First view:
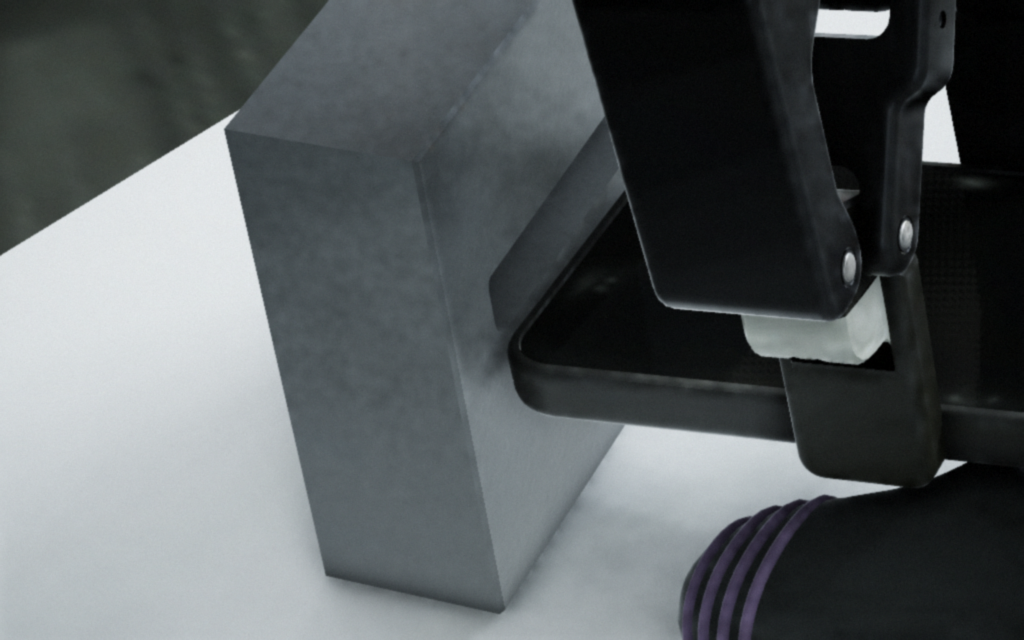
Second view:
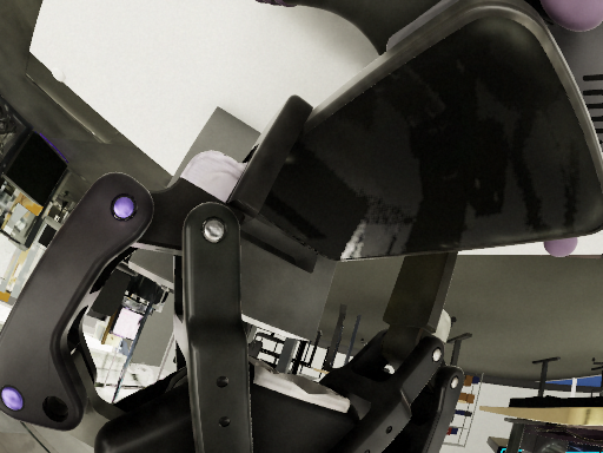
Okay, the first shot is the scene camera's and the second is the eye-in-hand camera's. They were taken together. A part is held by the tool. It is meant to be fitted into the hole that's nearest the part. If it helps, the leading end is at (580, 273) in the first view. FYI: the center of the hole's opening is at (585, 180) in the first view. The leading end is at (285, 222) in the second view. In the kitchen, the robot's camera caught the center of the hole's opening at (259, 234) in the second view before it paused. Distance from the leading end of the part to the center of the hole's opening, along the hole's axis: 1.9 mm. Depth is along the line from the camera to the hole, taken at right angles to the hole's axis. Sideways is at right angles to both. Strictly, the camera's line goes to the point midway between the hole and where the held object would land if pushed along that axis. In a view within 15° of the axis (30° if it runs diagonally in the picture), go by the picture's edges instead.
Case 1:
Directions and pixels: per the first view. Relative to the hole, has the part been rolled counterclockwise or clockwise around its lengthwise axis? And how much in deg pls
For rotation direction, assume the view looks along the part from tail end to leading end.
Clockwise, 4 degrees
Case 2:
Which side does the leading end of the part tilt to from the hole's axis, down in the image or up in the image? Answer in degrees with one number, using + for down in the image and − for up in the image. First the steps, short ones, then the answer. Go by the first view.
Leading end at (580, 273)
50 mm back along its center line: (866, 298)
If it were straight, that would be at (869, 325)
The difference has a component of 25.9 px up in the image
At about 6.43 px/mm, that's 25.9 / 6.43 = 4.0 mm
Its tail end leans asin(4.0 / 50) = 5° that way, so its leading end points down in the image
Final answer: 5
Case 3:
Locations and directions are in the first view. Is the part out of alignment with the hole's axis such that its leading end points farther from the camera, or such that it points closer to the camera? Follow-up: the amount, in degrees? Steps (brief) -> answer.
If it were straight, the part would be seen about 66° from end-on
It's seen about 63° from end-on
Its tail end leans 66 - 63 = 3° closer to the camera, so its leading end points farther from the camera
Final answer: Farther, 3 degrees
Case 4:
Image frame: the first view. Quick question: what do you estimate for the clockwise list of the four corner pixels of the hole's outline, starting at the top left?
(666, 28), (675, 87), (498, 341), (487, 281)
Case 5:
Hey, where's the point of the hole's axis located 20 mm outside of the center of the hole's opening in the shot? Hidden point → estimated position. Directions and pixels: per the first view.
(698, 199)
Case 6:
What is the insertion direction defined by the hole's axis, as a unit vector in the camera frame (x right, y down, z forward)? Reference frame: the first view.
[-0.89, -0.17, 0.41]
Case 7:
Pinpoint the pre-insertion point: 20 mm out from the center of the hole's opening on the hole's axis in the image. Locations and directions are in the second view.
(278, 225)
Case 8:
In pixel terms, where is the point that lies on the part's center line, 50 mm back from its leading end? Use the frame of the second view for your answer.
(344, 203)
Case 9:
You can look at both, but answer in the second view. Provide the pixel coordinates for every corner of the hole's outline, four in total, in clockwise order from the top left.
(202, 189), (318, 253), (312, 274), (191, 210)
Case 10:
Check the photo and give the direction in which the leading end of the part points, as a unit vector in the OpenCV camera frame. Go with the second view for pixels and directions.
[-0.48, 0.13, 0.87]
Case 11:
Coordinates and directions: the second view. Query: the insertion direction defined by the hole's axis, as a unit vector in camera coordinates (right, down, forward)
[-0.52, 0.21, 0.83]
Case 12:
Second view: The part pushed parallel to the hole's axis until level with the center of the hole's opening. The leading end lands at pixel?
(283, 223)
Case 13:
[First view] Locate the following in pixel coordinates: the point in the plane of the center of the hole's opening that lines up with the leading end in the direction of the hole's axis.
(569, 271)
